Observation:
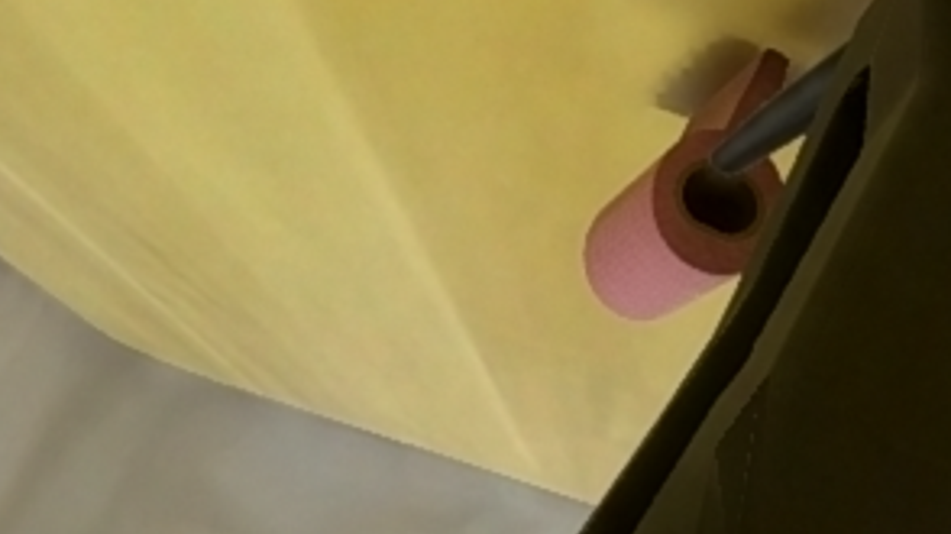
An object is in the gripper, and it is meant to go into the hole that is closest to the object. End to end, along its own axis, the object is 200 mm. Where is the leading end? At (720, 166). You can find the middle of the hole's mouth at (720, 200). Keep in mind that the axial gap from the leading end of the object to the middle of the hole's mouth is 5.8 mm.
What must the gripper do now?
Swing the object's tail end 4.2° to the left, pivoting on its leading end. Shift the object 1.9 mm to the right and 2.7 mm toward the bottom of the picture. Then guide it straight in.

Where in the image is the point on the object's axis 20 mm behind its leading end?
(785, 122)

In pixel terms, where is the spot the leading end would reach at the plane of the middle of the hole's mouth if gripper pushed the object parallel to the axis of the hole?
(706, 176)

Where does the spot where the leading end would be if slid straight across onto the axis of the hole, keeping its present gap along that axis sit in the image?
(734, 190)

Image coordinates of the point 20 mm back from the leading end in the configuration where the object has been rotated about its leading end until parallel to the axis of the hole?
(773, 125)
